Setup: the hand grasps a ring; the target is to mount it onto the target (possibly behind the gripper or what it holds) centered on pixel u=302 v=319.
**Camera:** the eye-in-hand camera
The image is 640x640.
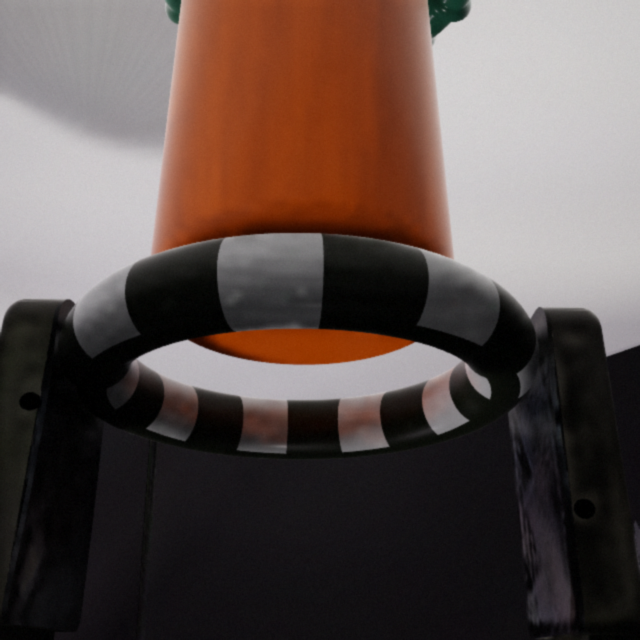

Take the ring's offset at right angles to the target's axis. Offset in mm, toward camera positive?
-2 mm
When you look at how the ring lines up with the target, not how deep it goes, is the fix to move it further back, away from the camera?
No
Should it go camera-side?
Yes.
